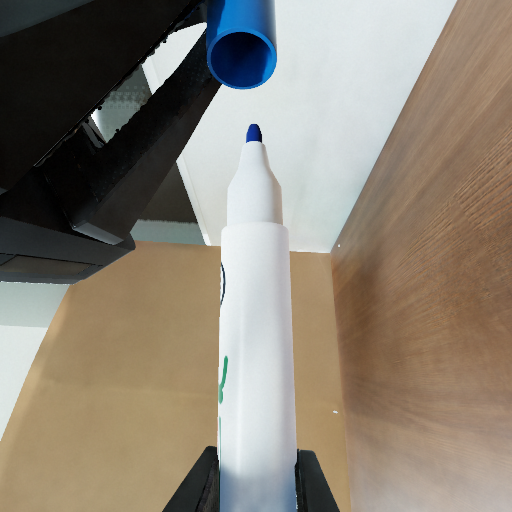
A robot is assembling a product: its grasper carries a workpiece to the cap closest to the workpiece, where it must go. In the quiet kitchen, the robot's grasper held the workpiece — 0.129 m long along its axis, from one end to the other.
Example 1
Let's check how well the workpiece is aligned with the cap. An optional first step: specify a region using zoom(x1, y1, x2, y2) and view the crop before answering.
zoom(70, 0, 380, 310)
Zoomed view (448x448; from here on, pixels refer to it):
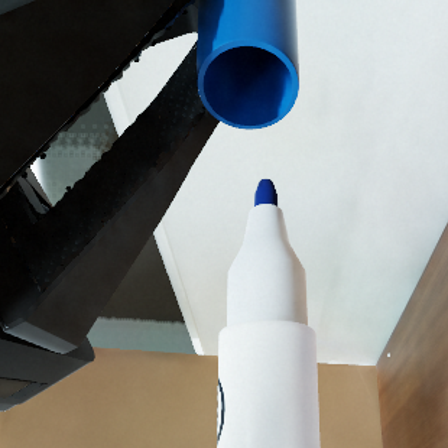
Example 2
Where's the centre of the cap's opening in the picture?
(248, 90)
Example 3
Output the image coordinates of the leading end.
(265, 179)
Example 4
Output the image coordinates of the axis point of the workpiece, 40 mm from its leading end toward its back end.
(268, 412)
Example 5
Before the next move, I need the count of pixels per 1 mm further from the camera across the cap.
5.8
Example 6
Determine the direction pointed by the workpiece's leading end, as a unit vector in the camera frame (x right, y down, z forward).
[-0.01, -0.98, 0.17]
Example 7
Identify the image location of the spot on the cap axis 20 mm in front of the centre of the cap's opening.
(249, 213)
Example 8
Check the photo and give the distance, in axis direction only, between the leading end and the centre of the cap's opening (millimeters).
8.0 mm
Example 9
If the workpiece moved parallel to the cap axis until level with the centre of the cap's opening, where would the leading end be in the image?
(265, 138)
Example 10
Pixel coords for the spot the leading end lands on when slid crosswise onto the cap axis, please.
(249, 138)
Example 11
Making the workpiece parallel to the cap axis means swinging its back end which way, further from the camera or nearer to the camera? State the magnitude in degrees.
further, 1.4 degrees
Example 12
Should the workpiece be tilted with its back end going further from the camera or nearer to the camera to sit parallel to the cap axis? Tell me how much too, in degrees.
further, 1.4 degrees
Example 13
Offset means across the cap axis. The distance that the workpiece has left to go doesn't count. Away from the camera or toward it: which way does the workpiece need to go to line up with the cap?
toward
